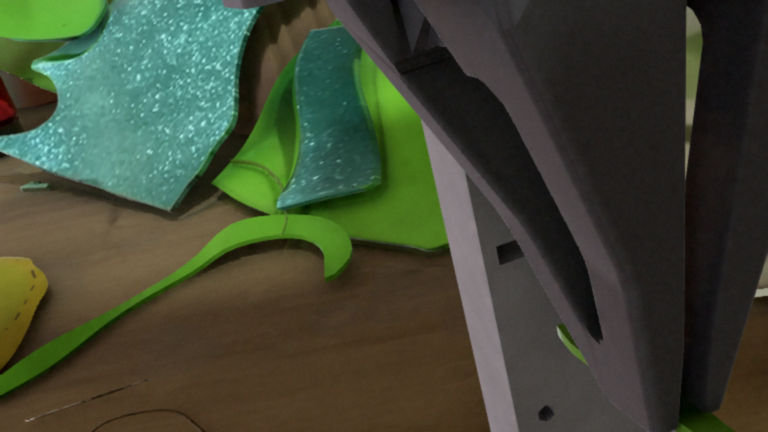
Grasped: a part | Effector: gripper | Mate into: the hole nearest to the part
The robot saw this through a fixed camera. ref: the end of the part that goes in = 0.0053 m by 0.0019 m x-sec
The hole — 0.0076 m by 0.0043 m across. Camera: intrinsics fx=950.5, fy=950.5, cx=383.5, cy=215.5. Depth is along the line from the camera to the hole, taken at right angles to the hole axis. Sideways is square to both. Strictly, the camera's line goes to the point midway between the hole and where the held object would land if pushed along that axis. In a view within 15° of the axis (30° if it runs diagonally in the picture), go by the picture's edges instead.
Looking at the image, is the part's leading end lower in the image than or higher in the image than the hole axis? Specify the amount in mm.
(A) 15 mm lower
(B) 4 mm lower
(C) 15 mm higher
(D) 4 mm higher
B

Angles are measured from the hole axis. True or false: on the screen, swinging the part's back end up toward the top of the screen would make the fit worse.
True

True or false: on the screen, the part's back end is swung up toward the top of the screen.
True

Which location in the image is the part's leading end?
x=562, y=328

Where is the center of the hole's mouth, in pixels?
x=515, y=249

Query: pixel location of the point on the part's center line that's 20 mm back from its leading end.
x=629, y=373

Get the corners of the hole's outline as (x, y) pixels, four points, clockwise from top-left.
x=495, y=246, x=531, y=233, x=534, y=252, x=499, y=265

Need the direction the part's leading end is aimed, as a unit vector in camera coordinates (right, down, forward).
[-0.36, -0.24, 0.90]

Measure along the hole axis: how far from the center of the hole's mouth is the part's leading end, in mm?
22 mm

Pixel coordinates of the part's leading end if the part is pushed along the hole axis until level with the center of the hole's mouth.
x=510, y=275
